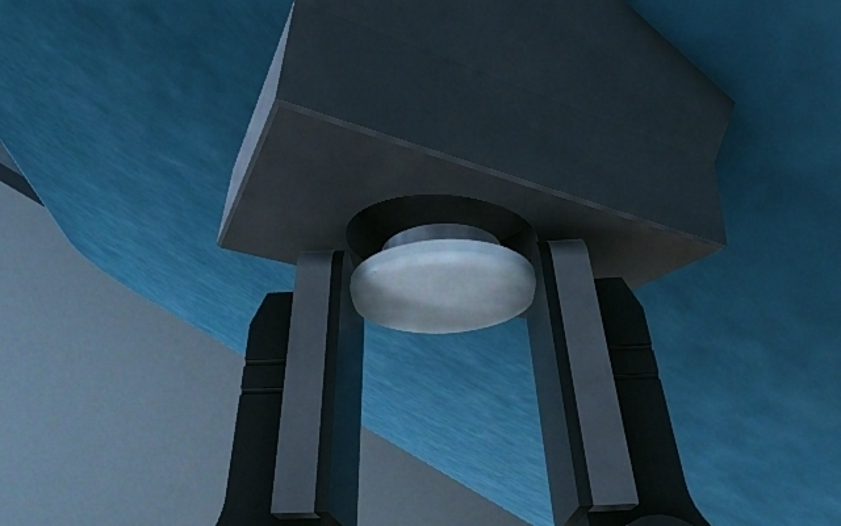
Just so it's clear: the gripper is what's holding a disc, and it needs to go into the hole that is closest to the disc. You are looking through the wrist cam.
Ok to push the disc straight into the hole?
Not yet. Swing the disc's tail end 5 degrees left, pivoting on its leading end. Then push it straight in.
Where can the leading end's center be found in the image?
(441, 253)
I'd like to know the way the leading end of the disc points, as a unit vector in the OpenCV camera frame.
[-0.03, -0.90, 0.44]
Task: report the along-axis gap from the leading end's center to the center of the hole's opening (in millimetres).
1.7 mm
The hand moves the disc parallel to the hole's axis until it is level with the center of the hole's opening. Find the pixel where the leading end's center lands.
(441, 244)
